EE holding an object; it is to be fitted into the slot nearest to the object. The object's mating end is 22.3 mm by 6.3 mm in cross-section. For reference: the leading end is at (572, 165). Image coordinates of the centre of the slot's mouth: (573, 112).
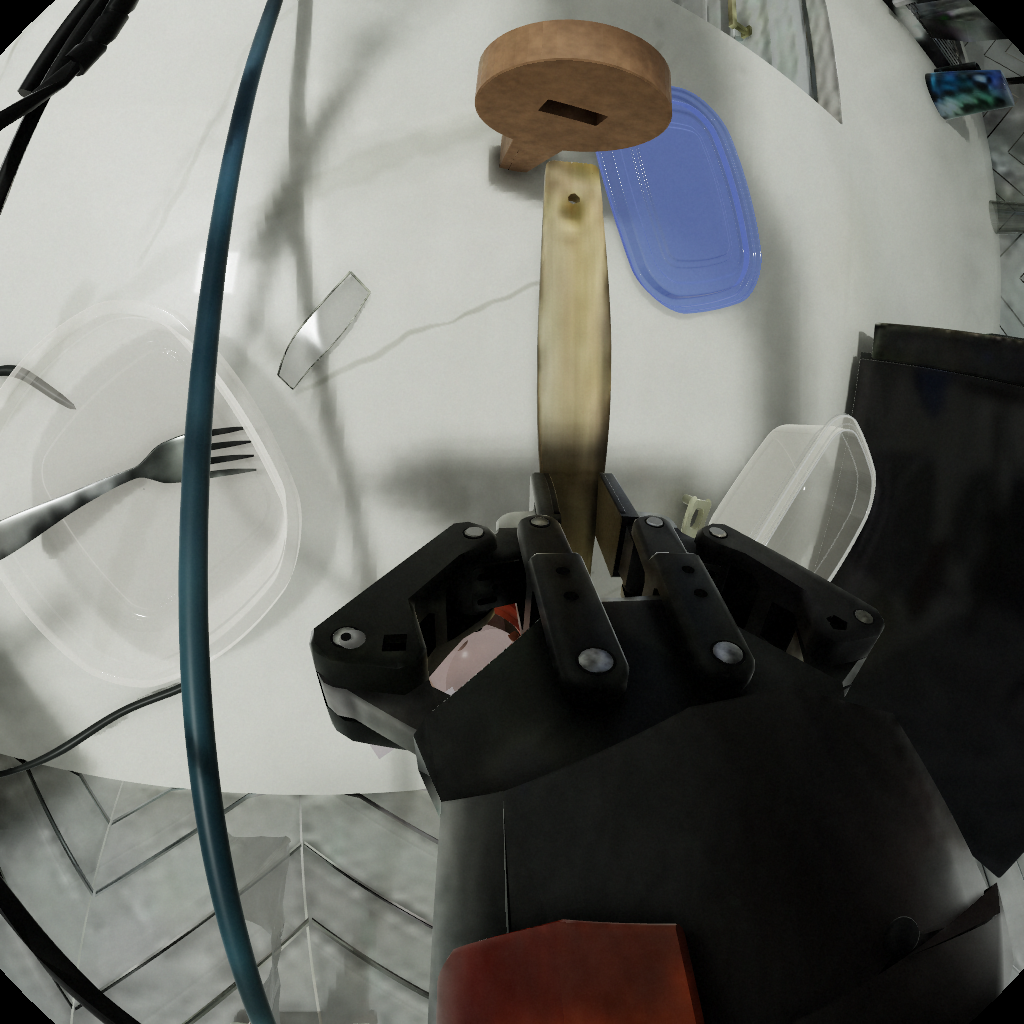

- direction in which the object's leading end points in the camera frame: [0.06, -0.99, -0.11]
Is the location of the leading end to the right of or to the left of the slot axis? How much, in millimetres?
right, 0.4 mm
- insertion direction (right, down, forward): [0.06, -0.95, -0.30]
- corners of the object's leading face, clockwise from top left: (548, 158), (597, 164), (594, 172), (546, 166)
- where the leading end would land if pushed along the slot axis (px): (574, 118)
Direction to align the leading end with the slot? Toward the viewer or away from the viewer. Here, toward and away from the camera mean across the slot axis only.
toward
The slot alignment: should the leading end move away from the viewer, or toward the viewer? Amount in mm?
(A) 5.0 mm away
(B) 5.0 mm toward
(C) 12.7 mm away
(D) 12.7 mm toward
B
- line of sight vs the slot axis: 59 deg
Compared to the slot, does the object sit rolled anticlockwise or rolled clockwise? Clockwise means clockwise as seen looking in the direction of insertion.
anticlockwise
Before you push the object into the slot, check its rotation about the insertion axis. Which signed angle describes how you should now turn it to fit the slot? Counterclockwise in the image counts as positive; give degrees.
-17°
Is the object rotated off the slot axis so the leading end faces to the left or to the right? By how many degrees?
left, 1 deg
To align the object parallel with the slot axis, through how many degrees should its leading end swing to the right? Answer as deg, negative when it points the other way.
1
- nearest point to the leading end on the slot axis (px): (571, 160)
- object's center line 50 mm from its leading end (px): (569, 269)
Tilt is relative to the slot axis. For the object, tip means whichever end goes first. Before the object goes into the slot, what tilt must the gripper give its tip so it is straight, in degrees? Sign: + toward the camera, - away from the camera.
+11°
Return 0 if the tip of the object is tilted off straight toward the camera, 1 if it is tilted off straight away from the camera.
1
